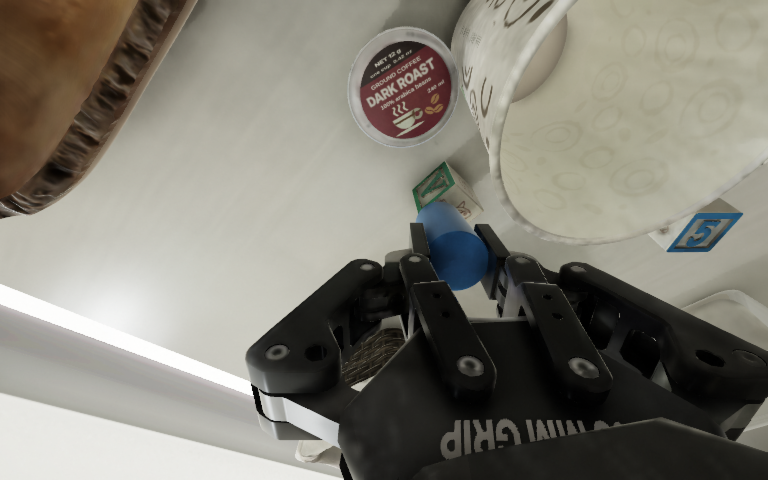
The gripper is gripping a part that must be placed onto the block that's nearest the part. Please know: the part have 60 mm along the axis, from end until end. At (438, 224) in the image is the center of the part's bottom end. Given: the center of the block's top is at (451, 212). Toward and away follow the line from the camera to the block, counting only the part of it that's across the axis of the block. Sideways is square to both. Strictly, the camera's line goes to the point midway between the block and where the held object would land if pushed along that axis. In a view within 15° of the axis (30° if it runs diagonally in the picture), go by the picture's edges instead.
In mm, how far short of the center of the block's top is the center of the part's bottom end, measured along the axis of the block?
7.3 mm
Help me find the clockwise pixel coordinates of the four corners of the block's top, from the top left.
(418, 214), (455, 183), (484, 210), (448, 238)
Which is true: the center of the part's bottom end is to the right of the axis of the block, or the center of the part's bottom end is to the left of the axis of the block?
Left
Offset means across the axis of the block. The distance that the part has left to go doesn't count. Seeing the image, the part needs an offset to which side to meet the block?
The right
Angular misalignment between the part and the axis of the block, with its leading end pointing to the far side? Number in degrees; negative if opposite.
21
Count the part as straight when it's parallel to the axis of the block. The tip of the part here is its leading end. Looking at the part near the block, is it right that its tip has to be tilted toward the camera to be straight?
Yes
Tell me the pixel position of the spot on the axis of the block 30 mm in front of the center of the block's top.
(463, 243)
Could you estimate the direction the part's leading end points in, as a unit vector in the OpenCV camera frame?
[0.02, -0.32, 0.95]
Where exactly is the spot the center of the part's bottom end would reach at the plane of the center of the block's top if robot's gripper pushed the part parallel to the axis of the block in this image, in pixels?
(436, 217)
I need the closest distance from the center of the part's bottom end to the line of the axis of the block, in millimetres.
9.9 mm
